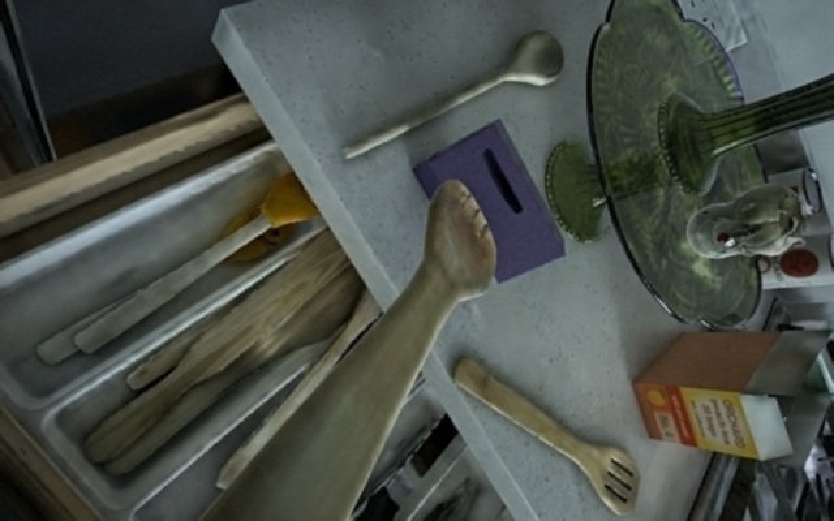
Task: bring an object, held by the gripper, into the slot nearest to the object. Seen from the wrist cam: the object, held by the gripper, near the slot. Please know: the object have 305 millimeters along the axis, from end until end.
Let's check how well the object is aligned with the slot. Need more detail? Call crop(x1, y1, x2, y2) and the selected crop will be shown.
crop(280, 60, 580, 360)
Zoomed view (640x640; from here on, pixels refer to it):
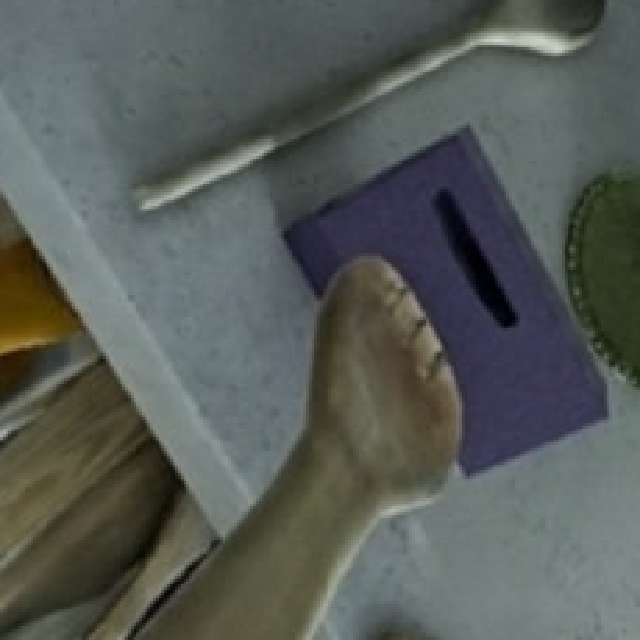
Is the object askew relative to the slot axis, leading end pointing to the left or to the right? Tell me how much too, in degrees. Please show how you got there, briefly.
Leading end at (421, 318)
50 mm back along its center line: (386, 373)
If it were straight, that would be at (391, 377)
The difference has a component of 5.1 px to the left
At about 4.23 px/mm, that's 5.1 / 4.23 = 1.2 mm
Its tail end leans asin(1.2 / 50) = 1° that way, so its leading end points to the right
Final answer: right, 1°
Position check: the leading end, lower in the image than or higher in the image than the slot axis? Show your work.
Leading end at (421, 318), slot at (472, 261)
Gap along the axis ≈ 31.2 mm
Pushed straight in, it lands at (435, 291)
Its miss has a component of 31.6 px toward the bottom of the picture
Scale that way ≈ 3.21 px/mm
Offset = 31.6 / 3.21 = 9.8 mm
Final answer: lower
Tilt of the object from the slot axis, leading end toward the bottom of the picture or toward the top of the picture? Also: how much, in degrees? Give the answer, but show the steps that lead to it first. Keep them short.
Leading end at (421, 318)
50 mm back along its center line: (386, 373)
If it were straight, that would be at (391, 377)
The difference has a component of 3.8 px toward the top of the picture
At about 4.02 px/mm, that's 3.8 / 4.02 = 0.9 mm
Its tail end leans asin(0.9 / 50) = 1° that way, so its leading end points toward the bottom of the picture
Final answer: down, 1°
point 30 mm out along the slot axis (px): (462, 286)
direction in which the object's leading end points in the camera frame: [0.29, -0.36, 0.89]
